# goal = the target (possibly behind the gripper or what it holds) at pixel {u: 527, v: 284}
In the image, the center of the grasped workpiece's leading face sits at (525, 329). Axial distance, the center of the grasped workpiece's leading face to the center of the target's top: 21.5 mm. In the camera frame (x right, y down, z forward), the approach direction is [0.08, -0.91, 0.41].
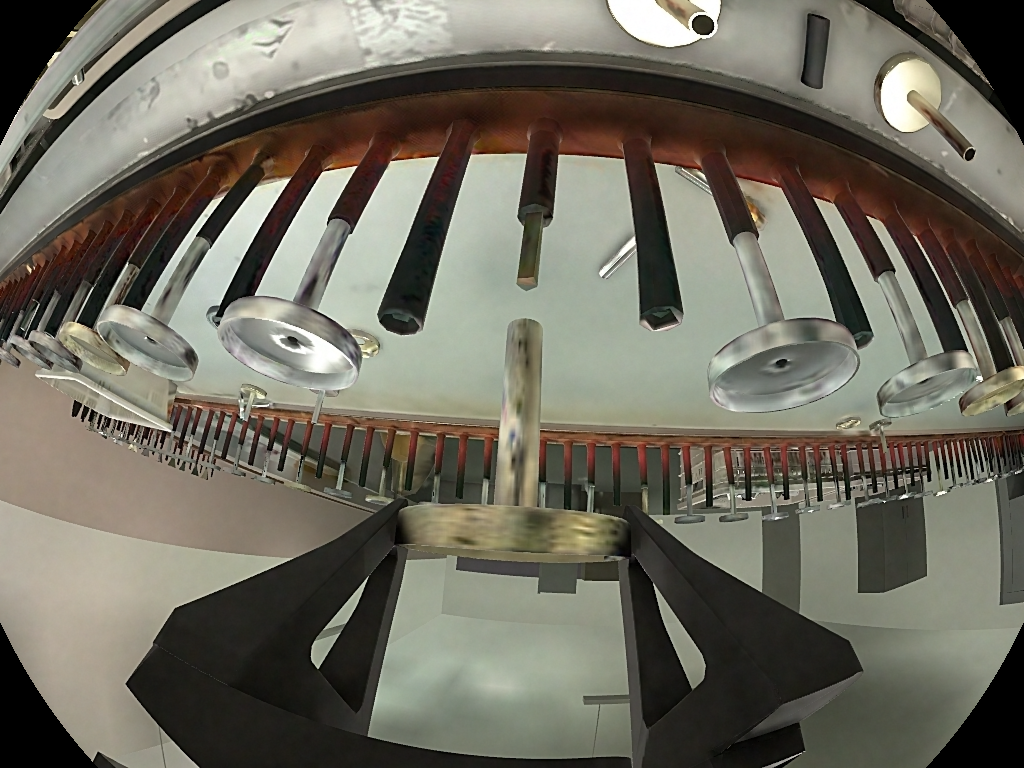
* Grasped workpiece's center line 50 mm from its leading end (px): (517, 468)
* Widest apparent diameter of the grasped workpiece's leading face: 35 px
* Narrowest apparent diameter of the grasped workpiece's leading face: 21 px
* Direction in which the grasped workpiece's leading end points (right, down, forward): [0.06, -0.88, 0.47]
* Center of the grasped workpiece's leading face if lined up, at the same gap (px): (523, 331)
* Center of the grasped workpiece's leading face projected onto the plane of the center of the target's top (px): (528, 281)
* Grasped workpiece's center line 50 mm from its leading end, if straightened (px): (514, 471)
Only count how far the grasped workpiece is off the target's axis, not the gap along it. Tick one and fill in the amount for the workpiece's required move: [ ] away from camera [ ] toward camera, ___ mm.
Away from camera, 1.8 mm
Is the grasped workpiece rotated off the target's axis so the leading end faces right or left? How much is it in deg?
Left, 1.1 deg
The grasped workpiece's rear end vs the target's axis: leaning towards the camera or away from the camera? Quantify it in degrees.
Towards, 3.5 deg
